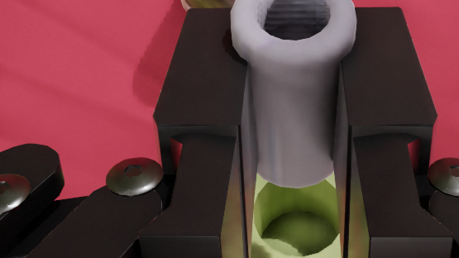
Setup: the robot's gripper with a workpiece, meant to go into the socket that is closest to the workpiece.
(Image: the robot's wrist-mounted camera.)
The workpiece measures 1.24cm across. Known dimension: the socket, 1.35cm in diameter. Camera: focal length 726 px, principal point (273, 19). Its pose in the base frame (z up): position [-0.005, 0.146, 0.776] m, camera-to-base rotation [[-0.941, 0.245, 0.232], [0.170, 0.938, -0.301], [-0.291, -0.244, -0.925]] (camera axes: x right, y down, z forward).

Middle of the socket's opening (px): (298, 212)
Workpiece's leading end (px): (294, 145)
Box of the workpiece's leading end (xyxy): [244, 104, 344, 191]
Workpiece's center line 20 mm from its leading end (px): (293, 42)
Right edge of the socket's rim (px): (344, 210)
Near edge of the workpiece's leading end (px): (296, 191)
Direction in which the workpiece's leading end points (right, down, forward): [0.03, 0.66, 0.75]
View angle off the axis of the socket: 26°
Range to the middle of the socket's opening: 11.1 cm
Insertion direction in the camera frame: [0.04, 0.65, 0.76]
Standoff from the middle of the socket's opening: 22.0 mm
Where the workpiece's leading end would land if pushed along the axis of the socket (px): (297, 223)
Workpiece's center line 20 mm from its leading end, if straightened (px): (290, 44)
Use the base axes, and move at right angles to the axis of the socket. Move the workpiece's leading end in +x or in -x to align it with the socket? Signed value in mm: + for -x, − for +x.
0.2
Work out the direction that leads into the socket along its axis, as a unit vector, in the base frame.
[0.30, 0.39, -0.87]
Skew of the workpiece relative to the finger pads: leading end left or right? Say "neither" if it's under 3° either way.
neither
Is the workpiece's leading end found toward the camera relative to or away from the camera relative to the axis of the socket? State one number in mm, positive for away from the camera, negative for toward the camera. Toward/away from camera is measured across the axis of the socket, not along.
-1.8
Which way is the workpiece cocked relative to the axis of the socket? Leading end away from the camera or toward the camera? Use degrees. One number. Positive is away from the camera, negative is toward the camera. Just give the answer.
-1
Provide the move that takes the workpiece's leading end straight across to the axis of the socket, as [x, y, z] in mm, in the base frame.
[-0.2, -1.6, -0.8]
